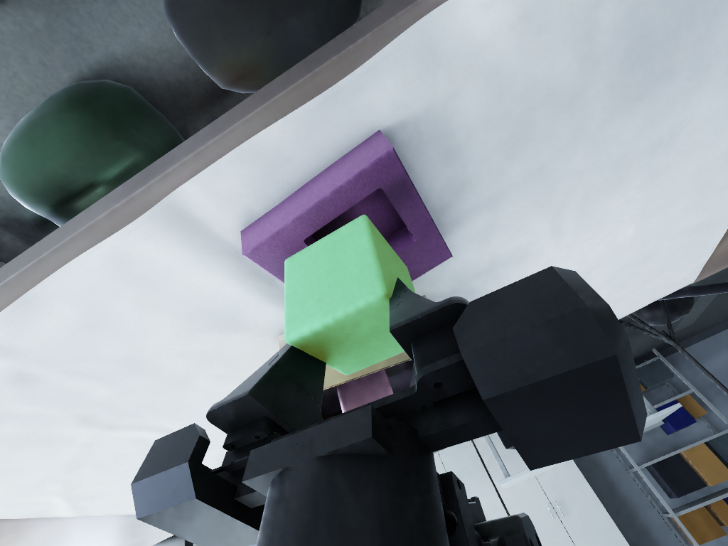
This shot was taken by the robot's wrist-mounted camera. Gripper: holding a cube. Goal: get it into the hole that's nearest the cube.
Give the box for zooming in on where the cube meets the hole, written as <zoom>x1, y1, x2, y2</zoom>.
<zoom>220, 130, 470, 380</zoom>
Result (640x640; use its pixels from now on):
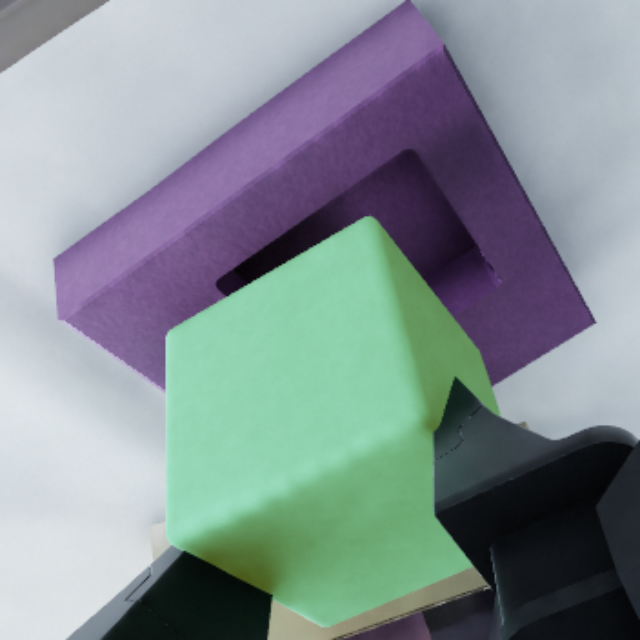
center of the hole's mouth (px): [367, 284]
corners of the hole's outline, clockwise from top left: [211, 283], [411, 144], [503, 284], [333, 392]
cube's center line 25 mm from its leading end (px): [343, 415]
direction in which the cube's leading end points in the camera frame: [-0.16, -0.74, 0.66]
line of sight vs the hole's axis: 44 degrees
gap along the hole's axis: 17.5 mm
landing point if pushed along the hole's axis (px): [313, 296]
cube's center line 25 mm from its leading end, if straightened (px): [357, 411]

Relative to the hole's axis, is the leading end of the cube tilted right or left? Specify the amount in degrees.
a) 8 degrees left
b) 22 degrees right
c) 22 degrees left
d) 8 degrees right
d

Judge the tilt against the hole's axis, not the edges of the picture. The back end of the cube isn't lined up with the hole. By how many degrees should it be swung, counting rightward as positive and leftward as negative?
+8°

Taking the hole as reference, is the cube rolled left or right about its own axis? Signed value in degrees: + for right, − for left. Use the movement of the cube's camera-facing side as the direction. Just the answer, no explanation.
-1

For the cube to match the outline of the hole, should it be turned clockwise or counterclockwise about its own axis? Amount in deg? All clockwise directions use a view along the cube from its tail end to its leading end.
1 degree clockwise

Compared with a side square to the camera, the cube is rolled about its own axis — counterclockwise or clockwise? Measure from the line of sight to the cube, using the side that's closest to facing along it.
counterclockwise
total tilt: 8 degrees
